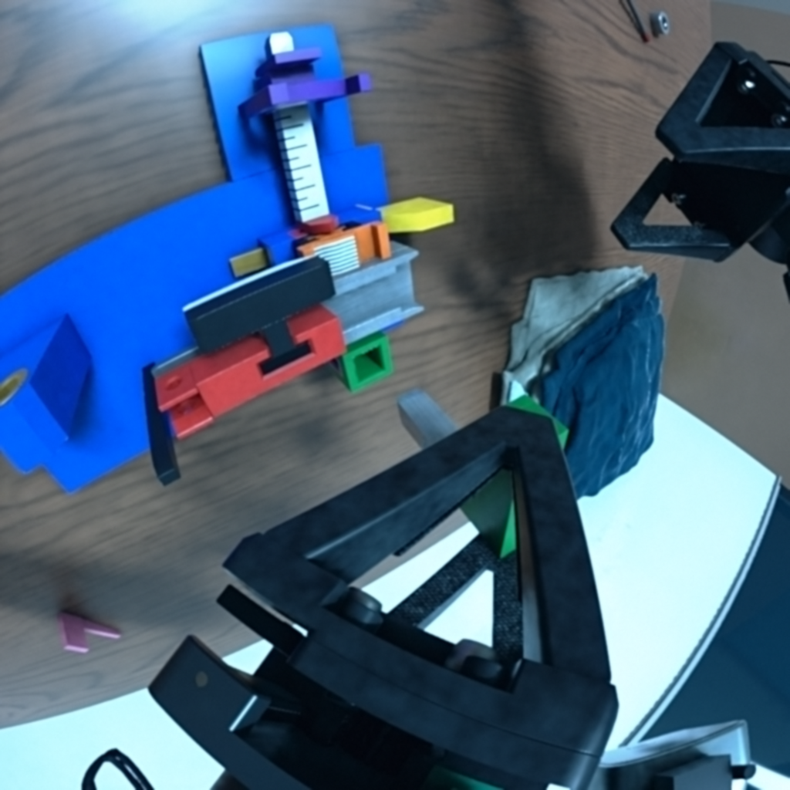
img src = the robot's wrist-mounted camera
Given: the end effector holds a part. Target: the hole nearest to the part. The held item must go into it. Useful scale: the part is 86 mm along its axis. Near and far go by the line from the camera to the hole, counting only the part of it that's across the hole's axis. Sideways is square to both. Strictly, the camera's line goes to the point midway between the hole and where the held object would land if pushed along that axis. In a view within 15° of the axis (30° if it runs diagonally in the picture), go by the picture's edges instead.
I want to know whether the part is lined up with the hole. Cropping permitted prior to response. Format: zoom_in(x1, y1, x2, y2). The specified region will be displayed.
zoom_in(330, 300, 480, 450)
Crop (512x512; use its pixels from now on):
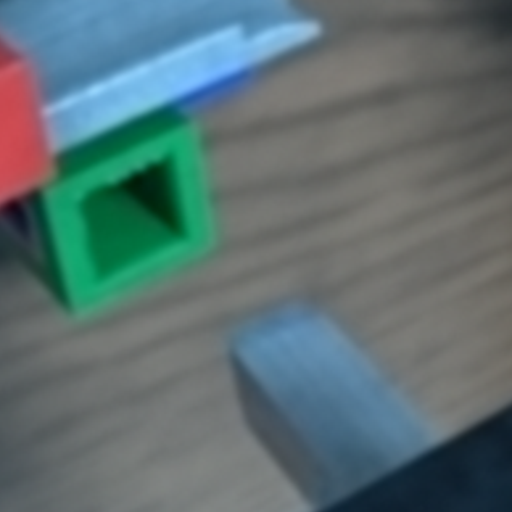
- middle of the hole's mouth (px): (133, 221)
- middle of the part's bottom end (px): (263, 346)
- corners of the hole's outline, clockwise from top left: (76, 200), (171, 155), (186, 241), (96, 286)
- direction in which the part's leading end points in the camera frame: [-0.46, -0.55, 0.70]
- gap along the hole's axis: 27.4 mm
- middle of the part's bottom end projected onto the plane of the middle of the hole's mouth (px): (162, 255)
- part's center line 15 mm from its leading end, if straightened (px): (327, 404)

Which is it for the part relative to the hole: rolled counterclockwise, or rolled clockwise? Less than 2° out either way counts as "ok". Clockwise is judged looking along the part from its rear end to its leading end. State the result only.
ok

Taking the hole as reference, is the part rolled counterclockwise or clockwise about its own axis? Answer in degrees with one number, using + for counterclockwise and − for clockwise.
0

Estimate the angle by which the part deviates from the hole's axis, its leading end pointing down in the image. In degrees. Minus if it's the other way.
-5

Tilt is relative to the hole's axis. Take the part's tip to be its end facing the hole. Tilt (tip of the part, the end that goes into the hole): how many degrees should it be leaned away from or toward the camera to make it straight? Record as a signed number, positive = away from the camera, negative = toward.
-3°

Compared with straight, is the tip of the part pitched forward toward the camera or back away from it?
The tip is pitched back away from the camera.

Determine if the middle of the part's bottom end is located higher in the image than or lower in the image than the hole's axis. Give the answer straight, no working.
lower

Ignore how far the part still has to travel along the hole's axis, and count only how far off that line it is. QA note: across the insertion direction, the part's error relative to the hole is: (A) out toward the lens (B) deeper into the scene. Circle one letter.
B
